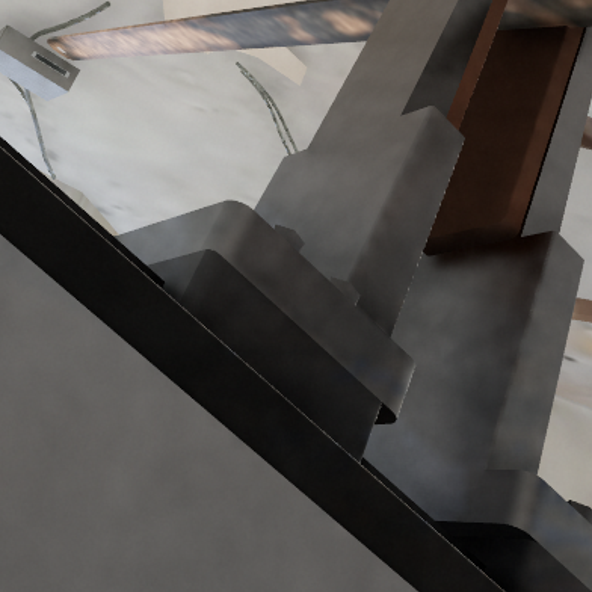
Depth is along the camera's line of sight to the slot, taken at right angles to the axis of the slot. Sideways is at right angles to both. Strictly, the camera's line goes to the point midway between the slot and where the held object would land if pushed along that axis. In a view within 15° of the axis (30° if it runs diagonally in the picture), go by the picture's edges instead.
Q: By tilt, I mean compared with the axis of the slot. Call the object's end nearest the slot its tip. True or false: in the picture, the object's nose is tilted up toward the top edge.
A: True
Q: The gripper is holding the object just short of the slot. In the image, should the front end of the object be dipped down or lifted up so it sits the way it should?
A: down
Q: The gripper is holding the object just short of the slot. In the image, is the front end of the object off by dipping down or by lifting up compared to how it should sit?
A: up
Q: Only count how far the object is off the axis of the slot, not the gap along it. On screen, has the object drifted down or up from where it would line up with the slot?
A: Up
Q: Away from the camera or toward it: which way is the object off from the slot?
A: away
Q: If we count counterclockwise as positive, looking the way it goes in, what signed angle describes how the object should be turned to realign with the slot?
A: 6°
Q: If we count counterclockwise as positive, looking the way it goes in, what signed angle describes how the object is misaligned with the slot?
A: -6°
